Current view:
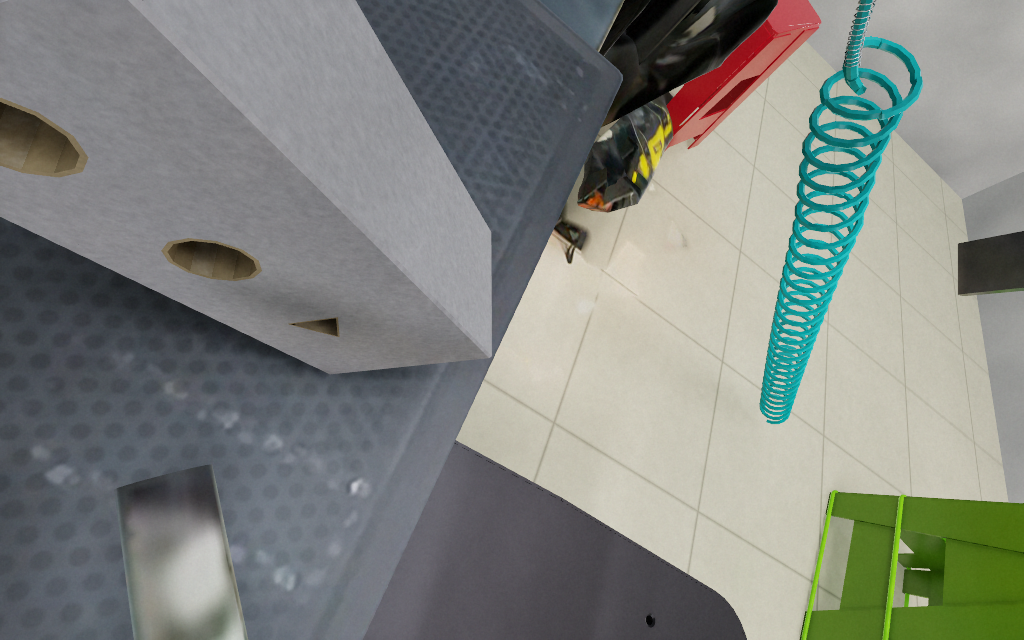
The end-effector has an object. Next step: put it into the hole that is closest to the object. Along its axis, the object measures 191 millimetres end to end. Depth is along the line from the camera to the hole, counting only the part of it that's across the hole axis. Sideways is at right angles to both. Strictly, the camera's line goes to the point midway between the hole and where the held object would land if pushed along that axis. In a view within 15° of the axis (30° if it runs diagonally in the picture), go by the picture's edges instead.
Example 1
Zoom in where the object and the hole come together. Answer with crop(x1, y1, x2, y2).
crop(0, 50, 530, 580)
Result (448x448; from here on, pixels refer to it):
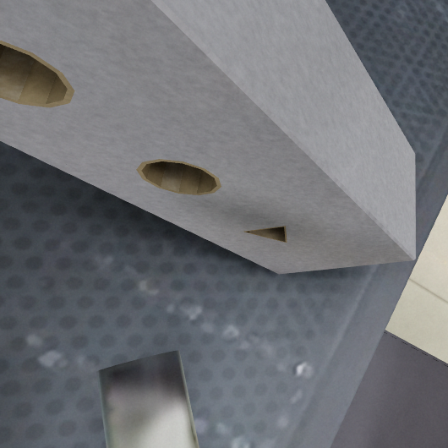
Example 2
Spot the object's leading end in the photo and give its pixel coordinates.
[139, 359]
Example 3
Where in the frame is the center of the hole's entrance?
[180, 178]
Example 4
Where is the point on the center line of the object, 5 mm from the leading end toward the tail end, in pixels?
[144, 392]
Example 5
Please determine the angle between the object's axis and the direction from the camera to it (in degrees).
87°
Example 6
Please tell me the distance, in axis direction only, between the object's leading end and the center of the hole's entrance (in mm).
32.0 mm
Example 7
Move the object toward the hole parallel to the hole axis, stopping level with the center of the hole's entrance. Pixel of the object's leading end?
[178, 178]
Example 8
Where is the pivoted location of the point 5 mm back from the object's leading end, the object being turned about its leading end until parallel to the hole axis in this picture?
[132, 394]
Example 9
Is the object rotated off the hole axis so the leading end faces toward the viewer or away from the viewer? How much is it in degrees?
toward, 3°
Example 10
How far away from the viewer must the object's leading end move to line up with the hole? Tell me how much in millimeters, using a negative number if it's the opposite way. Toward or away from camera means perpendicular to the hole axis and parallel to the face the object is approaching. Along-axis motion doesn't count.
0.0
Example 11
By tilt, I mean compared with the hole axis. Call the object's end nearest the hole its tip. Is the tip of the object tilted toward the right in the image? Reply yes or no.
no
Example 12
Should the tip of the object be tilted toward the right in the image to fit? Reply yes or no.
yes
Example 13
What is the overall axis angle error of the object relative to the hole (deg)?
19°
